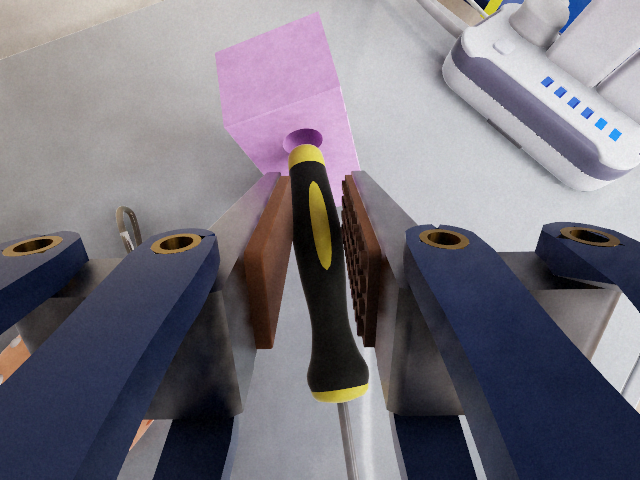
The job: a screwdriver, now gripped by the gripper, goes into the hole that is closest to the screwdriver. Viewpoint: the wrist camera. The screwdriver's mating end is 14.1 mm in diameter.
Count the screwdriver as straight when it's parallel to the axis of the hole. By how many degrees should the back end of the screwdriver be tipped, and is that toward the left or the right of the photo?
3°, toward the right.
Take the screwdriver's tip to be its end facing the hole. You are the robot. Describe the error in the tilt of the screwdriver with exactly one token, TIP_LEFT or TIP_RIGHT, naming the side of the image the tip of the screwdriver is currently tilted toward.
TIP_RIGHT
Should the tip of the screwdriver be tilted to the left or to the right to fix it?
The tip should be tilted to the left.
